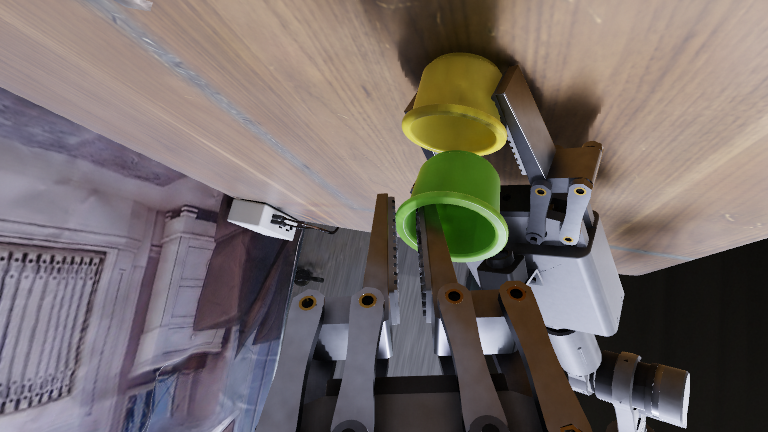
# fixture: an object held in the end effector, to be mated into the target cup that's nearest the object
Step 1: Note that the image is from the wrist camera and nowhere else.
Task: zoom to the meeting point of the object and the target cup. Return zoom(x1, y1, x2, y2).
zoom(380, 40, 600, 260)
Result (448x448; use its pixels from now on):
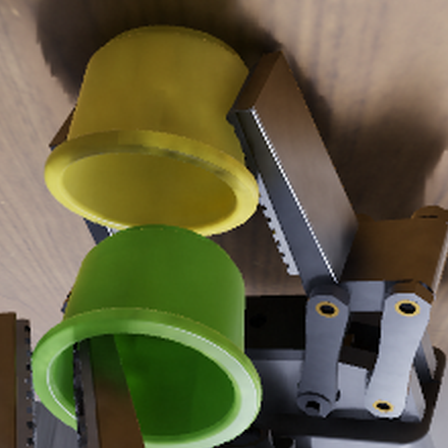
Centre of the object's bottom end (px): (161, 278)
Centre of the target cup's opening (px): (147, 196)
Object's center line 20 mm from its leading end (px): (149, 342)
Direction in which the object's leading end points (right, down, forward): [0.24, -0.79, 0.57]
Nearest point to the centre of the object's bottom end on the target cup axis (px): (131, 282)
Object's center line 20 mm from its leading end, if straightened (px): (147, 357)
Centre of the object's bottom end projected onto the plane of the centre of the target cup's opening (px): (177, 189)
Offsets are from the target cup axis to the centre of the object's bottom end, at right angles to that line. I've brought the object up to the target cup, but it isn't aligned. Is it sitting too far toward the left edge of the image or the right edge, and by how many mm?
The right edge, 7 mm
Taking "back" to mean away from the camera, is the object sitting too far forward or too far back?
too far forward
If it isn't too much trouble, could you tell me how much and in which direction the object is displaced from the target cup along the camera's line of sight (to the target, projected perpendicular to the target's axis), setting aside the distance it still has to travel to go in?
7 mm toward the camera
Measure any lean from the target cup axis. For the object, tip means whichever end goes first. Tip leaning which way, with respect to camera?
Away from the camera.
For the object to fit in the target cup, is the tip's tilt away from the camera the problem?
Yes
